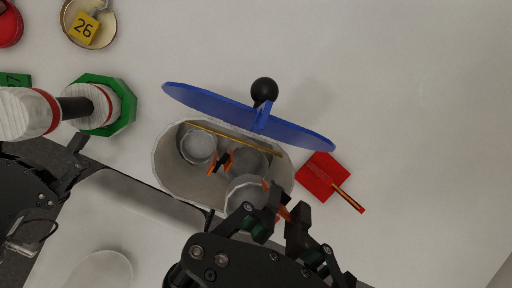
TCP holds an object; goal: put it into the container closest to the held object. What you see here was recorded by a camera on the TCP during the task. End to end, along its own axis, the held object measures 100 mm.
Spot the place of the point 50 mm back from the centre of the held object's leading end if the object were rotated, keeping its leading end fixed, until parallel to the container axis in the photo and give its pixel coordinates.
(254, 221)
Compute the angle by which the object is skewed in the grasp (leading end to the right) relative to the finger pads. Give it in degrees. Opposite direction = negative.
-0.5
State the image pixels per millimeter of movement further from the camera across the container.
0.7
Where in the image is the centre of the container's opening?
(246, 167)
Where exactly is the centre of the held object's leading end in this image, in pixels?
(248, 196)
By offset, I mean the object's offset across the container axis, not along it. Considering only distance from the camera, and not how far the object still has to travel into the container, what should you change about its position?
Move it closer to the camera
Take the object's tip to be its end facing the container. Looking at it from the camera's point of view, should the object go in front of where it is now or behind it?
front
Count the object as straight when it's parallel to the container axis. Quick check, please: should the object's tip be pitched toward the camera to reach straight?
Yes
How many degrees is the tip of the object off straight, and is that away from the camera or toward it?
7.4°, away from the camera
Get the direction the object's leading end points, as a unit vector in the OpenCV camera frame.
[-0.08, -0.08, 0.99]
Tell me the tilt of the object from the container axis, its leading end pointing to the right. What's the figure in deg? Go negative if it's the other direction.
0.2
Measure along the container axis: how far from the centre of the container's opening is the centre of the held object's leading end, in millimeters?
Hard to tell at this size: about 74 to 109 mm. A closer look would settle it.
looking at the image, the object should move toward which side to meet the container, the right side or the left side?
the right side
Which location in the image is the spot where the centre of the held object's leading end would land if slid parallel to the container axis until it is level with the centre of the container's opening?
(243, 171)
